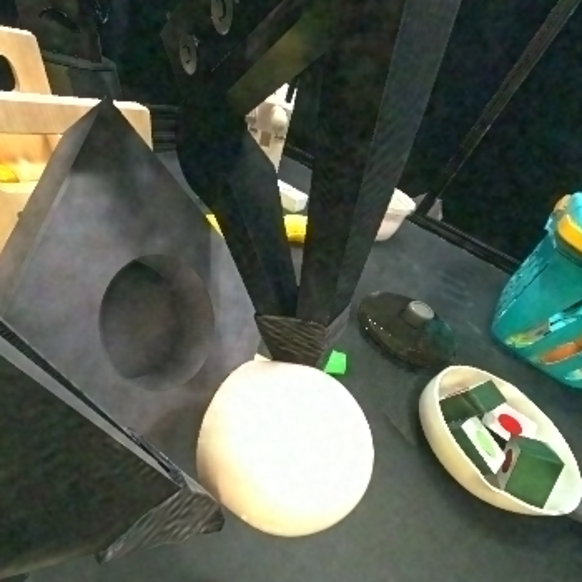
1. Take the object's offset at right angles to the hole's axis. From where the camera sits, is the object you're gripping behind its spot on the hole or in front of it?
Behind
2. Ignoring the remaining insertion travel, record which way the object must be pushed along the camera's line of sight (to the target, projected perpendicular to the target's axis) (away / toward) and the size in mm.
Toward, 10.4 mm
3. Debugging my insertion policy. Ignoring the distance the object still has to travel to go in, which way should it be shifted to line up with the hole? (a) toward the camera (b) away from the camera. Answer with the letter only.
a
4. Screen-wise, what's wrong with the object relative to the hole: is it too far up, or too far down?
It's too far down on the screen.
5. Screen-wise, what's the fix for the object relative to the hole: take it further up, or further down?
Take it further up on the screen.
